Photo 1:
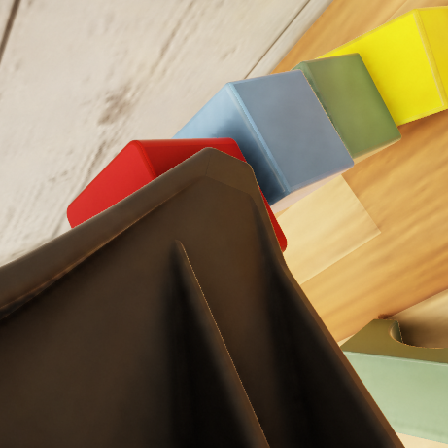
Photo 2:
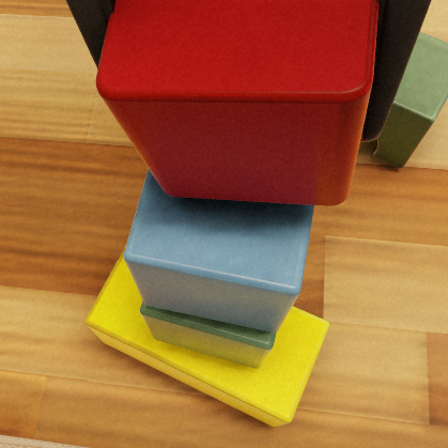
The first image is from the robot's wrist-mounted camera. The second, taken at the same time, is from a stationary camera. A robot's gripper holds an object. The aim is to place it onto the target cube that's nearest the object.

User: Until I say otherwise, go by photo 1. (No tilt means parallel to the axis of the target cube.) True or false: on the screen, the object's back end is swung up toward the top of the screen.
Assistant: True
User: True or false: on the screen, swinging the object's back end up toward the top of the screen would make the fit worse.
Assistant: True
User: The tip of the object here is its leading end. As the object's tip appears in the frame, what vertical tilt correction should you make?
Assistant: Tip tilted up
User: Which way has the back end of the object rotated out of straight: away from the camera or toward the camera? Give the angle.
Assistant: Toward the camera, 7°
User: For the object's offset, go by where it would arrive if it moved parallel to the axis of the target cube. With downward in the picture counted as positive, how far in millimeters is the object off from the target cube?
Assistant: +12 mm
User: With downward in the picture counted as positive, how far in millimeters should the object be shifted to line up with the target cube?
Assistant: -12 mm
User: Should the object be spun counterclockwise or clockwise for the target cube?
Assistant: Clockwise
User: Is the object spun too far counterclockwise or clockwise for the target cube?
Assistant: Counterclockwise
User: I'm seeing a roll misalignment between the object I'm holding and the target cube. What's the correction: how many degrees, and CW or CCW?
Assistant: 3° CW
